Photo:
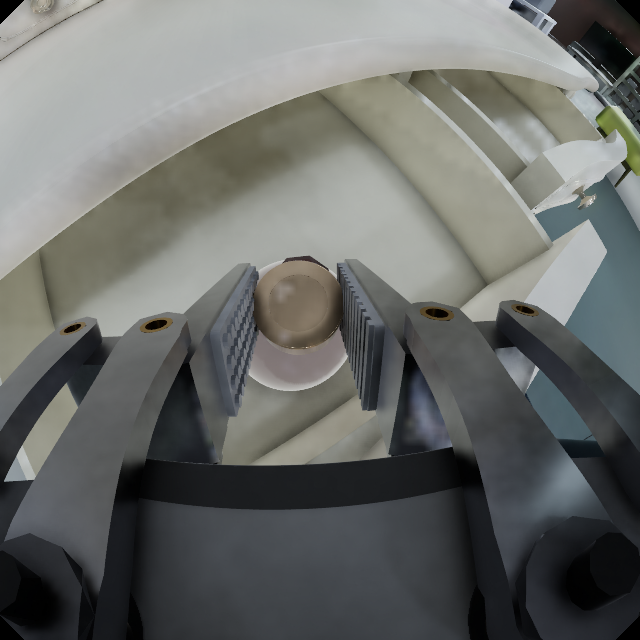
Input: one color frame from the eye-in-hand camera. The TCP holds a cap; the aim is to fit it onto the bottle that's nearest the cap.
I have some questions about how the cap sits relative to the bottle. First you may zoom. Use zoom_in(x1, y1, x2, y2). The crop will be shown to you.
zoom_in(140, 200, 380, 440)
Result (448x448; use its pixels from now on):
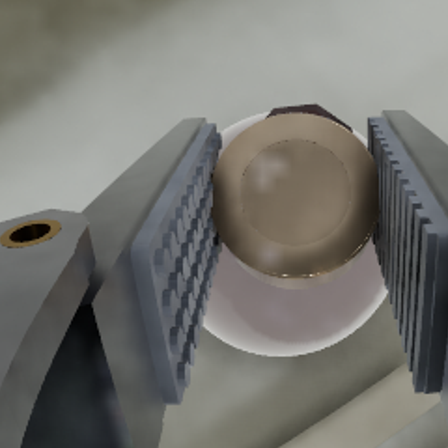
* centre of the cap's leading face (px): (297, 213)
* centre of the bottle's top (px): (302, 154)
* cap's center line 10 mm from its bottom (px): (296, 198)
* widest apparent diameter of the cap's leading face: 153 px
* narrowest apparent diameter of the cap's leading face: 147 px
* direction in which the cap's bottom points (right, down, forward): [-0.04, 0.23, 0.97]
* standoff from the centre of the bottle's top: 4 mm
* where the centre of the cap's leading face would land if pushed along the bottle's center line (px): (295, 218)
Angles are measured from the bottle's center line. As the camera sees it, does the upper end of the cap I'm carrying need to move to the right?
Yes
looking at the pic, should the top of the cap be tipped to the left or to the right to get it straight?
right
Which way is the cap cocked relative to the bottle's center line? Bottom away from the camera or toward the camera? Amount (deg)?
away, 1°
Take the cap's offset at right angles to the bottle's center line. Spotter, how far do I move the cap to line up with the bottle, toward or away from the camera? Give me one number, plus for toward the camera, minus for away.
-14 mm
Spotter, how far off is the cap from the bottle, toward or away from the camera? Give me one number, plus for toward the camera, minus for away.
+14 mm
